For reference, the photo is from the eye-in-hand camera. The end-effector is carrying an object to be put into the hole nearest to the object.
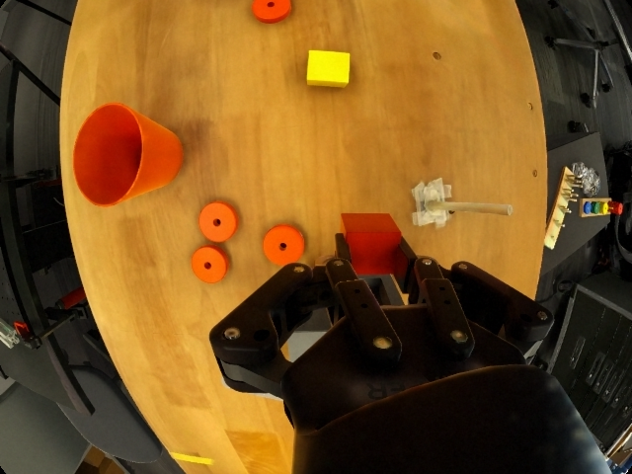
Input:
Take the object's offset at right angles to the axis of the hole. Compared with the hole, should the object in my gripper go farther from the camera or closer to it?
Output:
It should go farther from the camera.

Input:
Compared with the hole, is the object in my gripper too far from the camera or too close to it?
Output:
It's too close to the camera.
